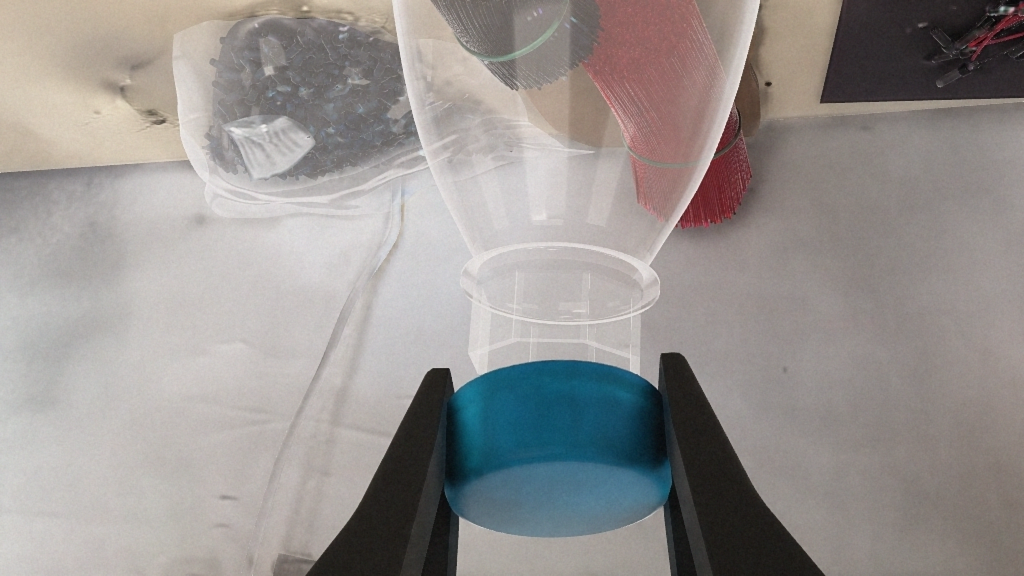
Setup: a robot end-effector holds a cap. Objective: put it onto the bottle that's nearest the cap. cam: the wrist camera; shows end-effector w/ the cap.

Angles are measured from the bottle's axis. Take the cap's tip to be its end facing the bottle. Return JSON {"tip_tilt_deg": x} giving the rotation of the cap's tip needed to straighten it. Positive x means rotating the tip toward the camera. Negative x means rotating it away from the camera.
{"tip_tilt_deg": 11}
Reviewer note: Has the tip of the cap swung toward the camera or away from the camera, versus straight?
The tip has swung 11° away from the camera.
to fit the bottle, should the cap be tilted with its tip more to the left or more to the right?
right
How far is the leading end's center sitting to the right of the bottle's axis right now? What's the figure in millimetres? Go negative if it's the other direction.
0.2
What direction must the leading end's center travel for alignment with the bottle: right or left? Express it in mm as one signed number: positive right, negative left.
-0.2
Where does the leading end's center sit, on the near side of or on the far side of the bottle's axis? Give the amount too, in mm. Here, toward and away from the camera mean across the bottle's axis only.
Far side, 0.1 mm
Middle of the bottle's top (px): (555, 366)
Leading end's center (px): (554, 411)
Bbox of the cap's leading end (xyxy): [444, 358, 664, 455]
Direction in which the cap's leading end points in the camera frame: [-0.02, -0.84, 0.54]
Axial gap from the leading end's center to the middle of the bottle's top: 7.0 mm
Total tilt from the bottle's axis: 12 degrees
